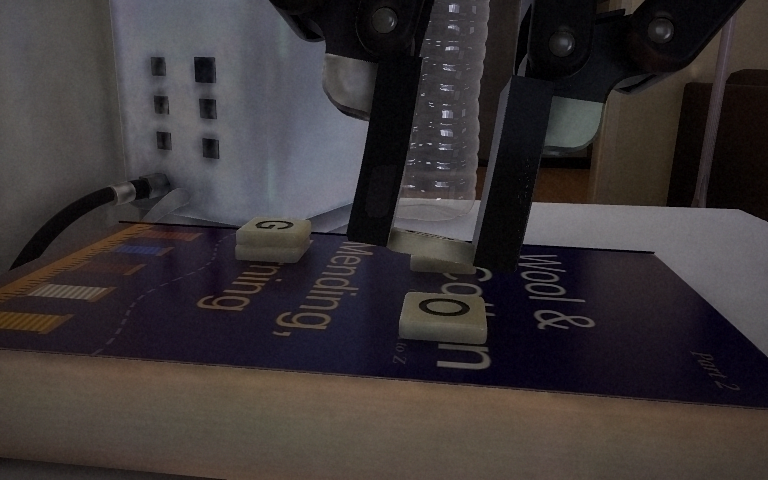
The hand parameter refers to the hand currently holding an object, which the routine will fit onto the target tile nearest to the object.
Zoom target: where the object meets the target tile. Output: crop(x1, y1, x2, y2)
crop(280, 140, 540, 400)
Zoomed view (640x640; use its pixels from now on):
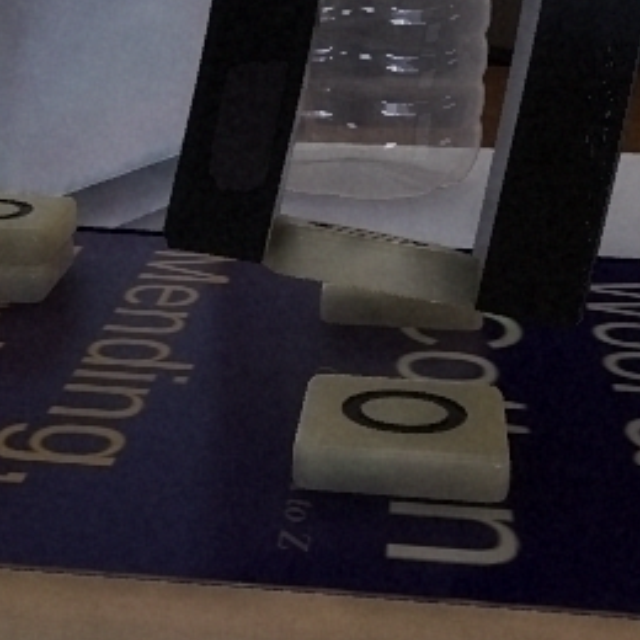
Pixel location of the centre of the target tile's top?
[403, 411]
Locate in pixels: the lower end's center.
[359, 280]
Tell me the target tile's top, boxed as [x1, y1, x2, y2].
[290, 369, 513, 460]
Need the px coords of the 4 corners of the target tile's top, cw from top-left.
[308, 369], [504, 382], [513, 460], [290, 444]
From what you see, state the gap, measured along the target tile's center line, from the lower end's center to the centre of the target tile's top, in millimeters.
12.1 mm
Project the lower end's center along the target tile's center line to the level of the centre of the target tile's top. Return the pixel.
[353, 402]
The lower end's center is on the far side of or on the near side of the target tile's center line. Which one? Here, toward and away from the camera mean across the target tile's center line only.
far side
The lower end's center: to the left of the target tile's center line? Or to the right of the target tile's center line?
left
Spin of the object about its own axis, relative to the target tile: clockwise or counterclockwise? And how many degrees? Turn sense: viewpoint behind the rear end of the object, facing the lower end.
counterclockwise, 13°
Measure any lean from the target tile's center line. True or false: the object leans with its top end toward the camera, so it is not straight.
False
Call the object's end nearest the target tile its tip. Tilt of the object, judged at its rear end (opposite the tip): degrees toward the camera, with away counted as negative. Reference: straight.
-13°
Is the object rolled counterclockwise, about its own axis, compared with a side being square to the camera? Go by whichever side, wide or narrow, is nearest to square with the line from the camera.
yes
